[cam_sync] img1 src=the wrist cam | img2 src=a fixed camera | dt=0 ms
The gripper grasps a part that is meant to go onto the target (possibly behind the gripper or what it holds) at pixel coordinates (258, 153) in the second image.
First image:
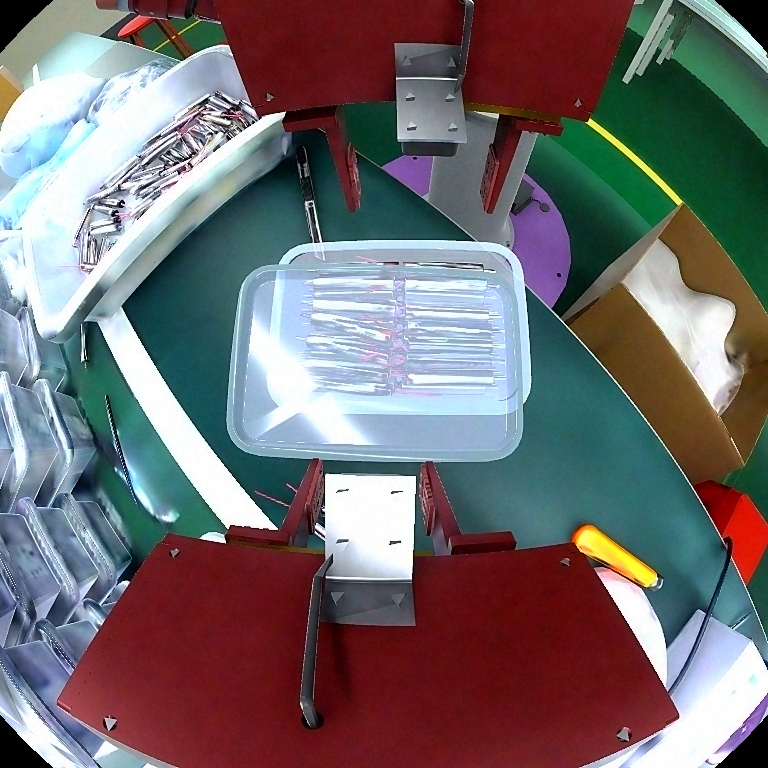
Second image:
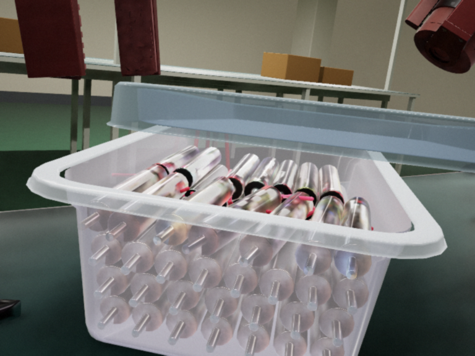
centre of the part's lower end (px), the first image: [376, 360]

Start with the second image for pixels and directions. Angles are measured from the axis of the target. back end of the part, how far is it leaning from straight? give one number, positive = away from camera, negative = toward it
+6°
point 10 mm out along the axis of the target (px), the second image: [261, 130]
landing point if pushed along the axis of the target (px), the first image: [378, 363]
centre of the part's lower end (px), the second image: [332, 138]
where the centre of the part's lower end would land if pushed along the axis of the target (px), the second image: [327, 169]

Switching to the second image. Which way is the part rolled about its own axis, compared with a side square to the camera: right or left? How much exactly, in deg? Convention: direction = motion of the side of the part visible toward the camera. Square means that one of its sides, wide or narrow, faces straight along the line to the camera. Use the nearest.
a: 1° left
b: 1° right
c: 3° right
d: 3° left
c
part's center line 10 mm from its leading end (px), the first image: [377, 356]

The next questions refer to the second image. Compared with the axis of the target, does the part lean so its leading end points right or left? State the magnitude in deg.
1° right
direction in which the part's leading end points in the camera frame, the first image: [-0.03, 0.14, 0.99]
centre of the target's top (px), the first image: [398, 319]

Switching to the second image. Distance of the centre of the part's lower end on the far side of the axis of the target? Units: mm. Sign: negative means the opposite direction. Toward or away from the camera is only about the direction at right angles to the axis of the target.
-13

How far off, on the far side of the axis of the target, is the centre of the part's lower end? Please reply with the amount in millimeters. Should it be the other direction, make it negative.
-13

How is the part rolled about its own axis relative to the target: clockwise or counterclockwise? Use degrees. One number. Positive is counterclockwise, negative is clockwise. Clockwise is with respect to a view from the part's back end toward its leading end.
0
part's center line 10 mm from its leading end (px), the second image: [335, 113]
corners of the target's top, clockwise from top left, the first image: [279, 245], [519, 243], [532, 412], [264, 409]

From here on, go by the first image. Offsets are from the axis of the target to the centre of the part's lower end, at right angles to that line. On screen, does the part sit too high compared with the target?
No

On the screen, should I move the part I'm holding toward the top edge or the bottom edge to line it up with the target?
top
